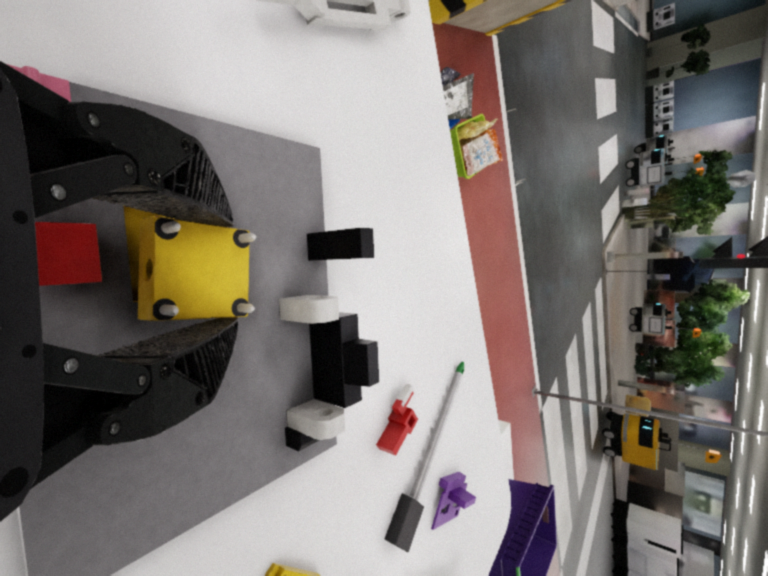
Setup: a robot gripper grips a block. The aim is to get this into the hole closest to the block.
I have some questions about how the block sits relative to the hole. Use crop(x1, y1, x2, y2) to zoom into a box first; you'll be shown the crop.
crop(70, 200, 340, 470)
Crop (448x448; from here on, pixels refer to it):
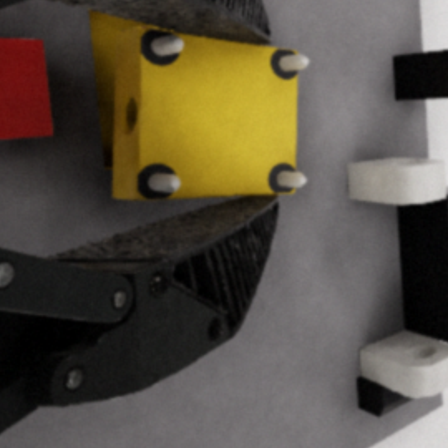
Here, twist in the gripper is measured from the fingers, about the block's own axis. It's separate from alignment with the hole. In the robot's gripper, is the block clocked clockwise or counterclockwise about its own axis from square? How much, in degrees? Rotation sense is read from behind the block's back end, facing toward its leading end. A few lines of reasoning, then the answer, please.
Across its leading end, its midline runs from (195, 193) to (198, 45)
Square in the fingers, that would run from (200, 192) to (193, 45)
So it's rolled about 4° clockwise
Final answer: Clockwise, 4 deg
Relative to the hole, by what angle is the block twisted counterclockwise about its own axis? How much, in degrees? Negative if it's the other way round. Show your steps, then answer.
Across its leading end, its midline runs from (195, 193) to (198, 45)
Matched to the hole, that would run from (204, 192) to (190, 44)
So it's rolled about 6° clockwise
Final answer: -6
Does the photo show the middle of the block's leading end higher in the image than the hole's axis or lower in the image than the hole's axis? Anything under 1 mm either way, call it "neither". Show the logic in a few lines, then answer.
Leading end at (197, 119), hole at (183, 87)
Gap along the axis ≈ 8.8 mm
Pushed straight in, it lands at (185, 119)
Its miss has a component of 31.8 px down in the image
Scale that way ≈ 3.17 px/mm
Offset = 31.8 / 3.17 = 10.0 mm
Final answer: Lower
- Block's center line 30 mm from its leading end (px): (245, 117)
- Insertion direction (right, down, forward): [-0.77, -0.02, 0.63]
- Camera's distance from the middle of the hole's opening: 22.1 cm
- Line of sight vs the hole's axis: 22 deg
